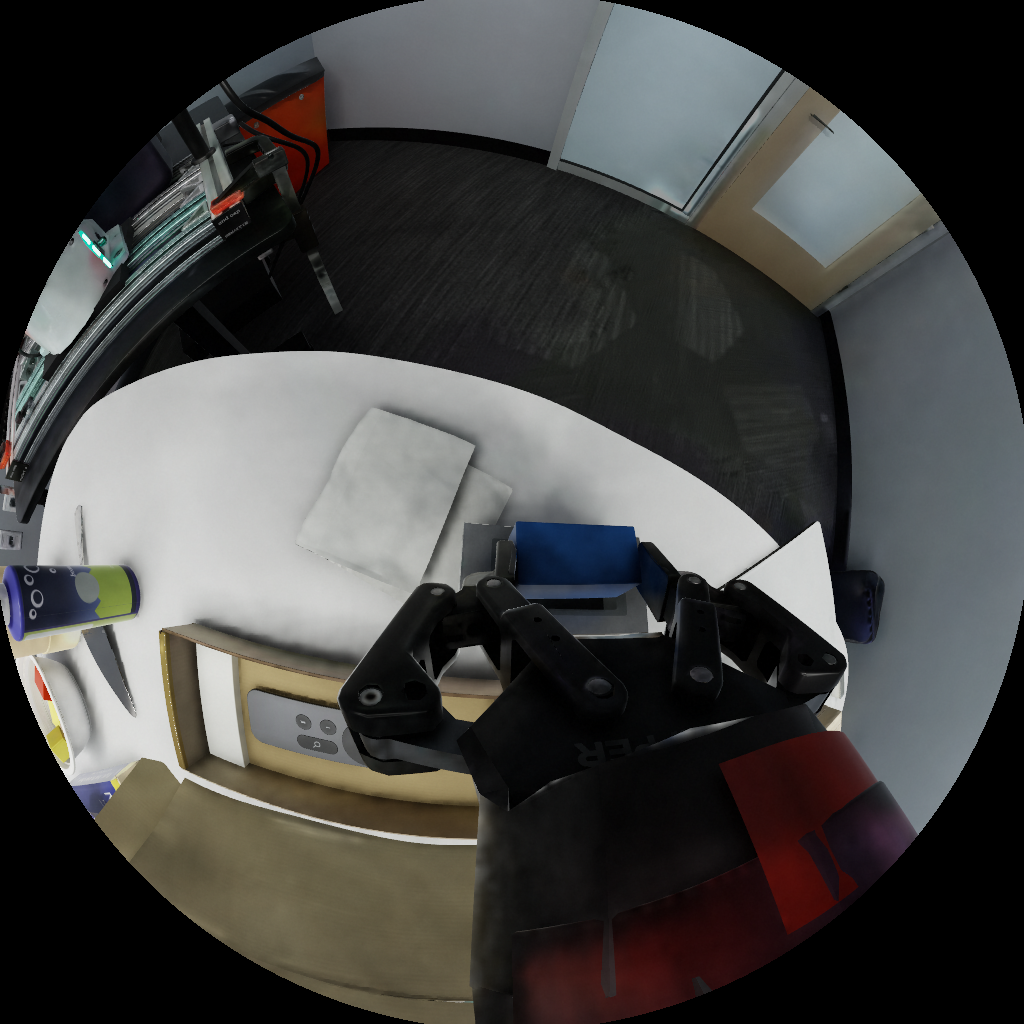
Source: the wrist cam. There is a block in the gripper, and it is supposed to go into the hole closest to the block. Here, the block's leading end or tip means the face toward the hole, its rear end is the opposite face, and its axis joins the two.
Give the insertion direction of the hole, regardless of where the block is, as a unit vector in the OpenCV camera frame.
[-0.18, 0.43, 0.89]
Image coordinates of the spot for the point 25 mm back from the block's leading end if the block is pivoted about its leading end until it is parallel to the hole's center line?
[579, 556]
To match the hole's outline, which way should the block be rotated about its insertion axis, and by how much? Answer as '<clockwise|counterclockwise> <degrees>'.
clockwise 3
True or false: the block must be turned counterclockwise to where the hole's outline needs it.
False
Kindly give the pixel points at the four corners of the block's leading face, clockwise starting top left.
[505, 543], [610, 546], [617, 597], [506, 599]
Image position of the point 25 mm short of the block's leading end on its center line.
[579, 555]
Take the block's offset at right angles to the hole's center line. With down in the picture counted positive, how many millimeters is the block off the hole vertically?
-1.6 mm
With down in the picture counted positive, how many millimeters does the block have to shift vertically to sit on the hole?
1.6 mm
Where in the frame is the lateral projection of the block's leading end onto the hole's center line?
[565, 574]
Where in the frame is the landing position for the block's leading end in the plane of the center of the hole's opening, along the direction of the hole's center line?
[558, 575]
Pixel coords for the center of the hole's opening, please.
[561, 578]
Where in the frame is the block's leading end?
[562, 571]
